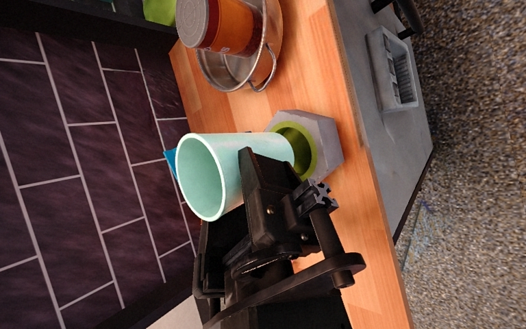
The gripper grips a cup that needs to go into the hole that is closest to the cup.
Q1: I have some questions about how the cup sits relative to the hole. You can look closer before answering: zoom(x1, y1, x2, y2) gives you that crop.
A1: zoom(150, 60, 350, 260)
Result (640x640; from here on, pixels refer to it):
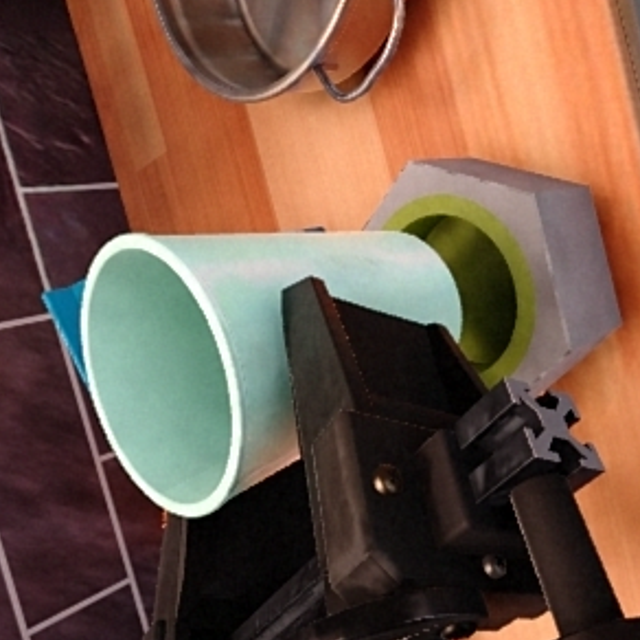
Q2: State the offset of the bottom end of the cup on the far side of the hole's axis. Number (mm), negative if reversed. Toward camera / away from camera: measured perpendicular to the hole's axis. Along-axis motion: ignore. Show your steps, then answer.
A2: Leading end at (399, 309), hole at (442, 298)
Gap along the axis ≈ 14.2 mm
Pushed straight in, it lands at (434, 298)
Its miss has a component of 7.5 px further from the camera
Scale that way ≈ 3.16 px/mm
Offset = 7.5 / 3.16 = 2.4 mm
Answer: 2.4
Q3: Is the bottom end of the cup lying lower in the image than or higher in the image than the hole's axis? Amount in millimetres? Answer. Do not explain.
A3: Higher, 0.6 mm
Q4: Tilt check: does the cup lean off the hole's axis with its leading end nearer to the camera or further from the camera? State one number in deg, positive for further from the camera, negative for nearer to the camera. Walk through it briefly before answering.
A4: If it were straight, the cup would be seen about 41° from end-on
It's seen about 40° from end-on
Its rear end leans 41 - 40 = 1° nearer to the camera, so its leading end points further from the camera
Answer: 1
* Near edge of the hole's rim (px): (512, 277)
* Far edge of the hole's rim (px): (383, 316)
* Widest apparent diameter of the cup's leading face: 156 px
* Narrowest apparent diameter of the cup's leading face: 118 px
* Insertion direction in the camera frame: [0.67, -0.22, 0.71]
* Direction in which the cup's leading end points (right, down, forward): [0.67, -0.20, 0.72]
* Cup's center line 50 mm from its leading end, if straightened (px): (227, 361)
